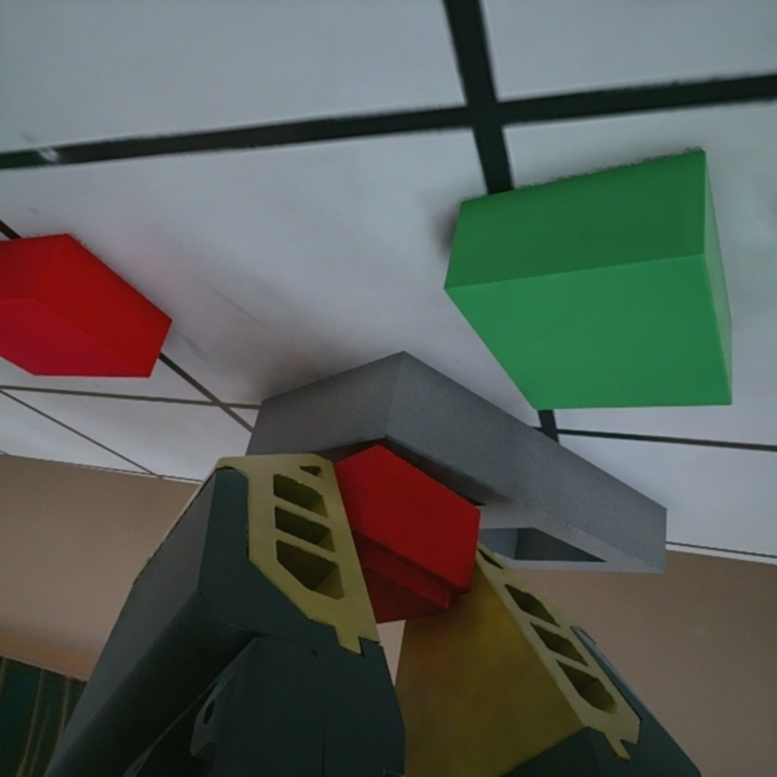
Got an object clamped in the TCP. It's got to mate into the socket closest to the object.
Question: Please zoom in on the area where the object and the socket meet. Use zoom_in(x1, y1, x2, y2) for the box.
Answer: zoom_in(150, 220, 600, 670)
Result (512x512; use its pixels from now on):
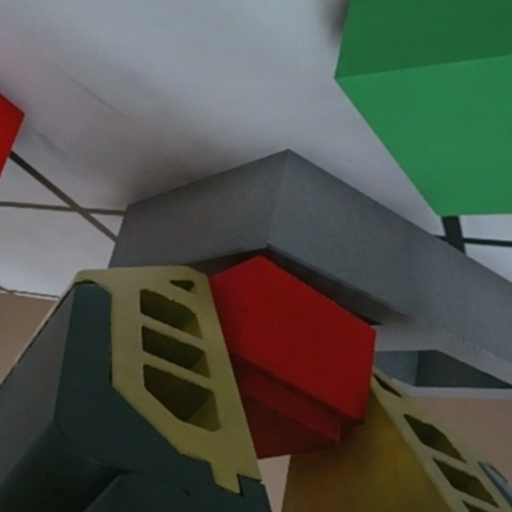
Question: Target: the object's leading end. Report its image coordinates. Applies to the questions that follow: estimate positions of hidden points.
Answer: (267, 314)
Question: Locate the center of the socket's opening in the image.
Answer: (271, 304)
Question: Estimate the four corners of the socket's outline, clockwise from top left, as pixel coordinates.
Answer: (163, 284), (261, 267), (384, 324), (278, 331)
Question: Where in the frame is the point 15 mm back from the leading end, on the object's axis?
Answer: (252, 383)
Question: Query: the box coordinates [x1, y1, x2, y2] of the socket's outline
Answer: [163, 267, 384, 331]
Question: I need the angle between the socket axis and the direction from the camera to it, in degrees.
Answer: 75
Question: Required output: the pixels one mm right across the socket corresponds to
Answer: 4.3
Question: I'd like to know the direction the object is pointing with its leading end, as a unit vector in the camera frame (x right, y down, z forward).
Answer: [0.19, -0.78, 0.59]
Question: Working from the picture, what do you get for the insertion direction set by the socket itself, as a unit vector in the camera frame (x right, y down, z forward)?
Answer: [0.21, -0.89, 0.40]
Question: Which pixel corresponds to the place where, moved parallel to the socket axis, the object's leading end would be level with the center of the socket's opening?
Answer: (274, 281)
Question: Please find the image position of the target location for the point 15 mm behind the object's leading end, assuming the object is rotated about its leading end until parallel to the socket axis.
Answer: (251, 388)
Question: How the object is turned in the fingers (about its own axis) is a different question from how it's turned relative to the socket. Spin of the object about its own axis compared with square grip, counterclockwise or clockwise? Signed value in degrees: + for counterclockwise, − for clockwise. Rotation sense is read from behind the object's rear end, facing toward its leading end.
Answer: -8
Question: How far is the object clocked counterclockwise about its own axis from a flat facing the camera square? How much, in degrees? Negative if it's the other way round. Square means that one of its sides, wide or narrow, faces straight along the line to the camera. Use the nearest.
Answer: -36
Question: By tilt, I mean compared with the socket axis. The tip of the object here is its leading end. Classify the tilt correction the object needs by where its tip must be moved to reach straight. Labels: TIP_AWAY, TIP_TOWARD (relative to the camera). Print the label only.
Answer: TIP_TOWARD
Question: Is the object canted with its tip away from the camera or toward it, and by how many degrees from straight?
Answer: Tip away from the camera, 13°
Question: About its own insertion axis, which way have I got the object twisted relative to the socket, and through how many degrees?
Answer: Counterclockwise, through 2 degrees.
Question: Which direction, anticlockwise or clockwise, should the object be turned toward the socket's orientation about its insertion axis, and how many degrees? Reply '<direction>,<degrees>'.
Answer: clockwise,2
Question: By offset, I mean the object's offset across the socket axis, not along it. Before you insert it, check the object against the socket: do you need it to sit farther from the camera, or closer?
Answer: Farther
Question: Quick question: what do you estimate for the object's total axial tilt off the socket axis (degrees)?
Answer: 13
